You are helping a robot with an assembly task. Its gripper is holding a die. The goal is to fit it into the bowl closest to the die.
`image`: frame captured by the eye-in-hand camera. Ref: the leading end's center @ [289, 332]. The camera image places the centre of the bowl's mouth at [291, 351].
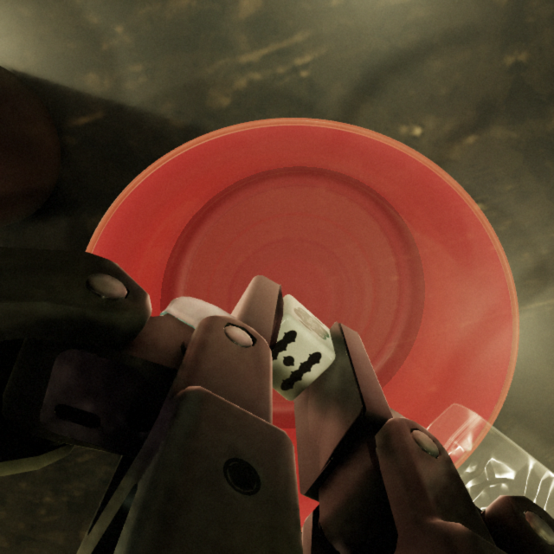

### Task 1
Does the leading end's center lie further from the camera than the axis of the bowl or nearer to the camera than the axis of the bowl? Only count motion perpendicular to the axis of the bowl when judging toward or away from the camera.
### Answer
nearer

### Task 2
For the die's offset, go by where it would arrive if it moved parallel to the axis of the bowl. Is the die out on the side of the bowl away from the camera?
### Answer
No

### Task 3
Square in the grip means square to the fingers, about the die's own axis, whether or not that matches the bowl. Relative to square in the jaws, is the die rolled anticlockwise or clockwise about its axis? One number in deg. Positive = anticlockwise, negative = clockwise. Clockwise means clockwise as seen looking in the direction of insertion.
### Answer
-11

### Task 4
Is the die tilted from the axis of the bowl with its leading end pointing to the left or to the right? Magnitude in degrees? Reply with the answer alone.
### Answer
1° left

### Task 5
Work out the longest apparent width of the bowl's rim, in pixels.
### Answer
437

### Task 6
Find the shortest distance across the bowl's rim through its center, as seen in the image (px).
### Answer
400

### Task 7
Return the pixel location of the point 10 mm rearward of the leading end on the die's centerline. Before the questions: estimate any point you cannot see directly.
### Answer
[290, 349]

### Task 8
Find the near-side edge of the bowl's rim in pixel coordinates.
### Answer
[297, 120]

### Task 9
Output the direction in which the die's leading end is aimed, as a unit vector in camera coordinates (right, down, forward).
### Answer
[0.02, -0.27, 0.96]

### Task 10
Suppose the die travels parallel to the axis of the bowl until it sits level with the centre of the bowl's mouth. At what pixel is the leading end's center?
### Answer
[289, 329]
